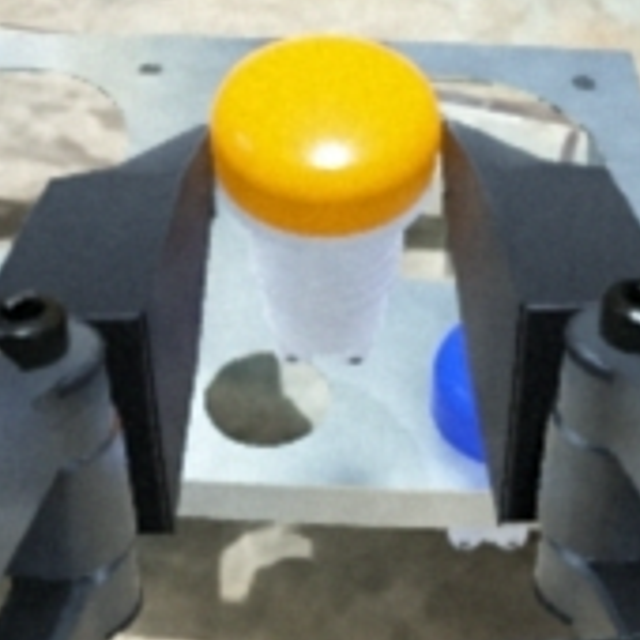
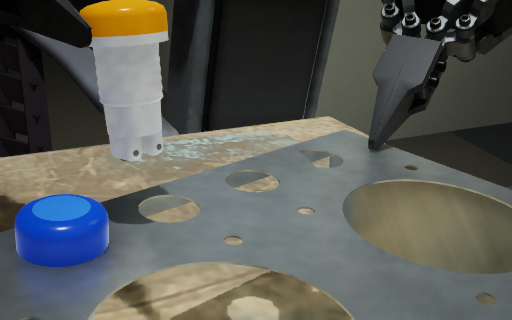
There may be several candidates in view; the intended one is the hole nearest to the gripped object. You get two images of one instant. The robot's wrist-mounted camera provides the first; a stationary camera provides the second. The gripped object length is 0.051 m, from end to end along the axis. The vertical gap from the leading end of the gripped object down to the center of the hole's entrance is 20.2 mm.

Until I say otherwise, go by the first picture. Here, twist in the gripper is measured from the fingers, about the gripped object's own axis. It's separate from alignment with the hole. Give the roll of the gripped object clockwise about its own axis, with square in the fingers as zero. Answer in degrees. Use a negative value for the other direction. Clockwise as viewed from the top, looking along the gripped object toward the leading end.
3
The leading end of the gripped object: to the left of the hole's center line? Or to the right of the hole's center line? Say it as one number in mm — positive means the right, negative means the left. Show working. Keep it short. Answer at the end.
Leading end at x=324, y=338, hole at x=266, y=397
Gap along the axis ≈ 20.2 mm
Pushed straight in, it lands at x=325, y=421
Its miss has a component of 57.8 px to the right
Scale that way ≈ 6.02 px/mm
Offset = 57.8 / 6.02 = 9.6 mm
Answer: 9.6
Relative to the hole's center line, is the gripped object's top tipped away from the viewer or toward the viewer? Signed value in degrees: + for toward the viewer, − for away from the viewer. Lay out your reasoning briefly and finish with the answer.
If it were straight, the gripped object would be seen about 43° from end-on
It's seen about 34° from end-on
Its top leans 43 - 34 = 9° toward the viewer, so its leading end points away from the viewer
Answer: 9
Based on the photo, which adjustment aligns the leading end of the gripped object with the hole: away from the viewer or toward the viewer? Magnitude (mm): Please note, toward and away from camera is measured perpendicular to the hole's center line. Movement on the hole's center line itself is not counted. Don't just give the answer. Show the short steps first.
The first picture: leading end at x=324, y=338, hole at x=266, y=397
The second picture: leading end at x=137, y=156, hole at x=169, y=208
Let g be the gap along the axis, d the offset away from the first picture's camera, and s the offset to the right in the first picture
s ≈ 9.6 mm
In the first picture it looks 8.3 mm out along the axis: 0.64 g + 0.77 d - 0.03 s = 8.3
In the second picture it looks 16.9 mm out along the axis: 0.89 g - 0.32 d - 0.31 s = 16.9
Solving: g = 20.3 mm, d = -5.7 mm
Answer: 5.7 mm away
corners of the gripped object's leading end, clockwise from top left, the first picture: x=281, y=306, x=370, y=308, x=370, y=371, x=276, y=368
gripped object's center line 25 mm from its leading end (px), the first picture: x=325, y=232
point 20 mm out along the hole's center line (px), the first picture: x=260, y=314
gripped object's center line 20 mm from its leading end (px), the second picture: x=131, y=97
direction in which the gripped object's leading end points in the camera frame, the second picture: [0.05, 0.96, 0.28]
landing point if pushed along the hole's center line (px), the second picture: x=137, y=210
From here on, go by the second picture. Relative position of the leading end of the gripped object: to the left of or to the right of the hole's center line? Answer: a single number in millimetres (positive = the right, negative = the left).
-10.9
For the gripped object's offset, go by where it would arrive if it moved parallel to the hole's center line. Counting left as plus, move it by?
-10.9 mm
